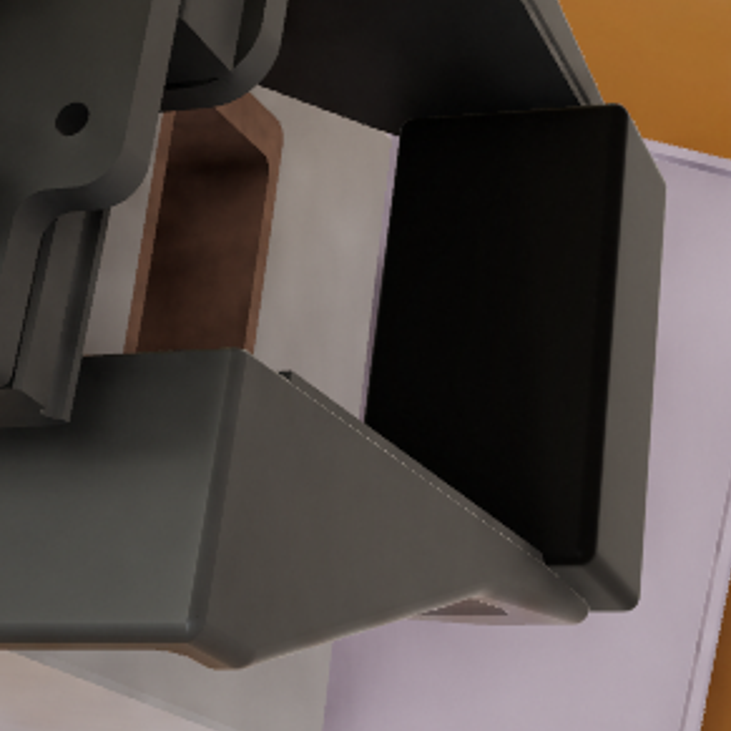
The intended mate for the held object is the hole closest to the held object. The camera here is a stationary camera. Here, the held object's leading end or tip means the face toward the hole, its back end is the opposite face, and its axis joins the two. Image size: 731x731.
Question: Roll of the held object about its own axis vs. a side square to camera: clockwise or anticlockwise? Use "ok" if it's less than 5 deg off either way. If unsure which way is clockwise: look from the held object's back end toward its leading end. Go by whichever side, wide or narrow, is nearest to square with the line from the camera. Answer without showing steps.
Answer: Clockwise
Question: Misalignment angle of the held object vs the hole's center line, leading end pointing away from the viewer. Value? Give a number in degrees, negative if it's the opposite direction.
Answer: -2
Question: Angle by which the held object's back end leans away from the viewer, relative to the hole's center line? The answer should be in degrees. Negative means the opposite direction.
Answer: 2
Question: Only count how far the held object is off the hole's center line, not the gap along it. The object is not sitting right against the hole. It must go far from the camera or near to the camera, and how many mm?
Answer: Near to the camera, by 4.4 mm.
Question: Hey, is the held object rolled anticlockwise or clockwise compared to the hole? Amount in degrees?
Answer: 2 deg clockwise
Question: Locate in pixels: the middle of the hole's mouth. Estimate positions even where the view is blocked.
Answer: (195, 335)
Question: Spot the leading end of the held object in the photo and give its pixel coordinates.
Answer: (403, 361)
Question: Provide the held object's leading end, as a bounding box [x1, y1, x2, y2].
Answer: [340, 113, 456, 614]
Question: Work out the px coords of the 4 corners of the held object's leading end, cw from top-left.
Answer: (397, 113), (456, 193), (409, 614), (340, 561)
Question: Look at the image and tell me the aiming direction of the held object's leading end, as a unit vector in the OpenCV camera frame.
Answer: [-0.95, 0.05, 0.31]
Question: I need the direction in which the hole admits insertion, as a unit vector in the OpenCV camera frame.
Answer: [-0.94, 0.06, 0.34]
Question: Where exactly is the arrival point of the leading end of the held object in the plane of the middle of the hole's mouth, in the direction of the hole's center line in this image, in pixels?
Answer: (216, 369)
